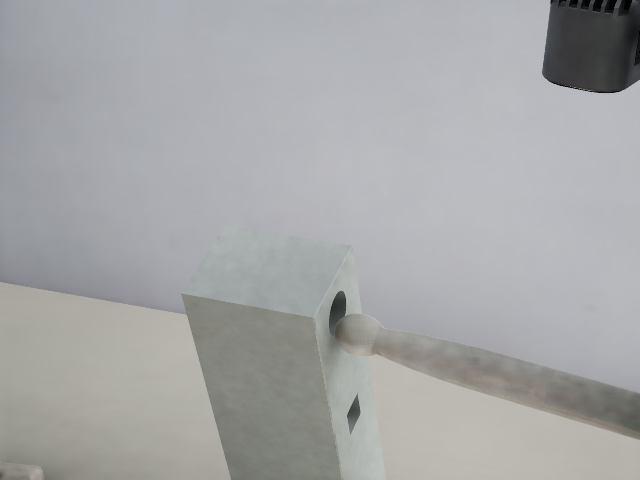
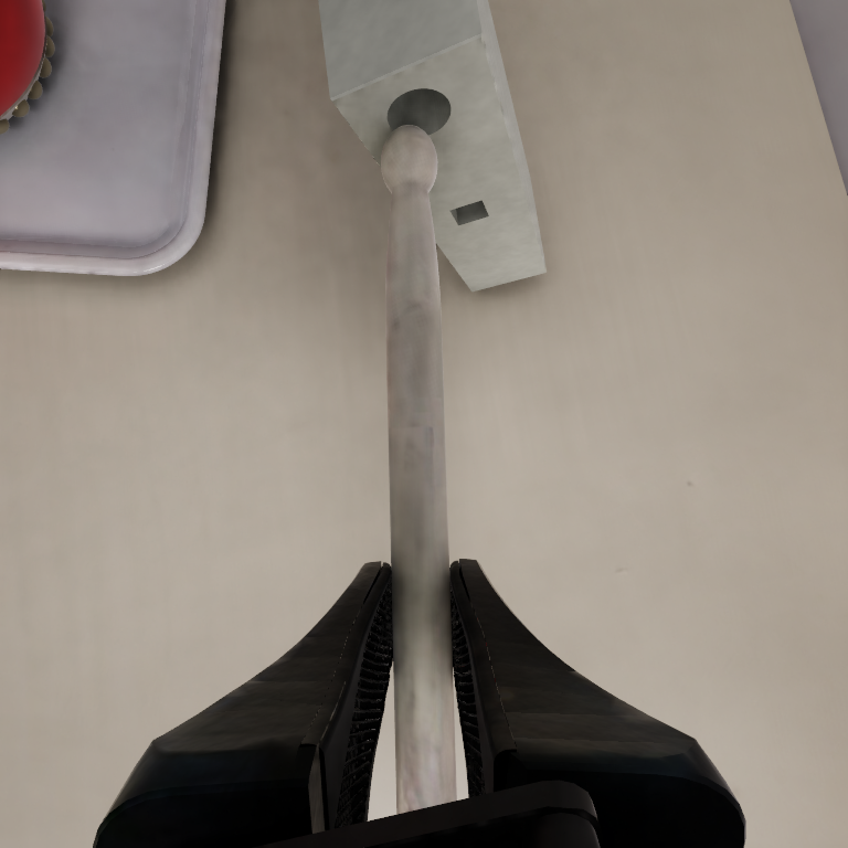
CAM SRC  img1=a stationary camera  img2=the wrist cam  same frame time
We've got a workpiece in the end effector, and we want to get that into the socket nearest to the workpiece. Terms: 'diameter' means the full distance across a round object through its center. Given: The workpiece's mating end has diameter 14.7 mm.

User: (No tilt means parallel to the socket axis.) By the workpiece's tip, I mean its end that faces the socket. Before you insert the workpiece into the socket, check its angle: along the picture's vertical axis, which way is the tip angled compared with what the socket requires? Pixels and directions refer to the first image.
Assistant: Up
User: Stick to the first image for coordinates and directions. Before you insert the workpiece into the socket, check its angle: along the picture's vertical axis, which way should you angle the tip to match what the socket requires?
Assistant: Down
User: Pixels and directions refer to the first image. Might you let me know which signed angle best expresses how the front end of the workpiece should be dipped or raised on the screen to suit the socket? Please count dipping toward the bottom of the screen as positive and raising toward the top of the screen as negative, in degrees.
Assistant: +5°
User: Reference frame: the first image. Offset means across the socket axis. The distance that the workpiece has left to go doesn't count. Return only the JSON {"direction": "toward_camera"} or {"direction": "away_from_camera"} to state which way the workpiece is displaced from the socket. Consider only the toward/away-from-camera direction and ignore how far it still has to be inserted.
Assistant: {"direction": "toward_camera"}
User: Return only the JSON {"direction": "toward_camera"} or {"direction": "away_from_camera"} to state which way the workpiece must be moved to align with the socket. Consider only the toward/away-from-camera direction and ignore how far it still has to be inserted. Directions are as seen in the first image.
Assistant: {"direction": "away_from_camera"}
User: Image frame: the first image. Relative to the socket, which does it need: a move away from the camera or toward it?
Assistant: away
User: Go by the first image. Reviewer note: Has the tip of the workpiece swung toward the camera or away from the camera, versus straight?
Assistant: The tip has swung 4° away from the camera.
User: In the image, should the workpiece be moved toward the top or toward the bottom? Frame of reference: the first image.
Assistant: Top
